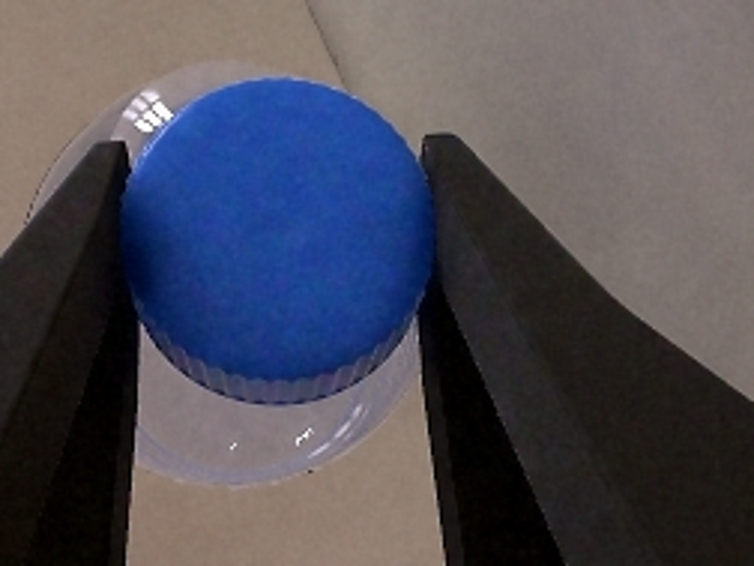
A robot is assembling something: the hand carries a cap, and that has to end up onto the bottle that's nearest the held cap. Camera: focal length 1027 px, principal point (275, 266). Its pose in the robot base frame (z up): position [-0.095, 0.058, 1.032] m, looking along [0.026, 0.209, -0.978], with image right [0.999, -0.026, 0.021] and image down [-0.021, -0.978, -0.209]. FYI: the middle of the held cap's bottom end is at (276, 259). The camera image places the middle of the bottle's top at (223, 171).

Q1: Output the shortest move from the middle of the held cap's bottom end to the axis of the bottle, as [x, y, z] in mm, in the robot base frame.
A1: [-5.3, 11.3, 0.0]
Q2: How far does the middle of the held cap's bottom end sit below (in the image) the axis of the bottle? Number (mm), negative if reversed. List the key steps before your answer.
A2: Bottom at (276, 259), bottle at (223, 171)
Gap along the axis ≈ 6.1 mm
Pushed straight on, it lands at (275, 271)
Its miss has a component of 100.6 px down in the image
Scale that way ≈ 9.04 px/mm
Offset = 100.6 / 9.04 = 11.1 mm
Answer: 11.1
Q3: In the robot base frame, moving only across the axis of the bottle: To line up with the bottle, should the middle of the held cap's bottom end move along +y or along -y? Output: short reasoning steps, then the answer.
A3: Move right ≈ -5.6 mm, along [1.00, -0.03, 0.00]
Move down in the image ≈ -11.1 mm, along [-0.03, -1.00, 0.00]
y: -5.6 × -0.03 + -11.1 × -1.0 = 11.3 mm
Answer: +y
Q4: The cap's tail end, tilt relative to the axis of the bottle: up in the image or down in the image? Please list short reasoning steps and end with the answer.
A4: Bottom at (276, 259)
10 mm back along its center line: (277, 229)
If it were straight, that would be at (279, 235)
The difference has a component of 6.3 px up in the image
At about 10.69 px/mm, that's 6.3 / 10.69 = 0.6 mm
Its tail end leans asin(0.6 / 10) = 3° that way, so its bottom points down in the image
Answer: Up
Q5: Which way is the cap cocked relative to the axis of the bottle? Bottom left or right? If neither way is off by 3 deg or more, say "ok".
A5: ok
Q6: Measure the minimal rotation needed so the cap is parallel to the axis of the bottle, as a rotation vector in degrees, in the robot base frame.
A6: [3, 1, 0]
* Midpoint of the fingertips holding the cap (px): (275, 181)
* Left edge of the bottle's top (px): (103, 170)
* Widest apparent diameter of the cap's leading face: 295 px
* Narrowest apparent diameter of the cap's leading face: 282 px
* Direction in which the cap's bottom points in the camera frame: [-0.01, 0.27, 0.96]
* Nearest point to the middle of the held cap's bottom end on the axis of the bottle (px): (221, 153)
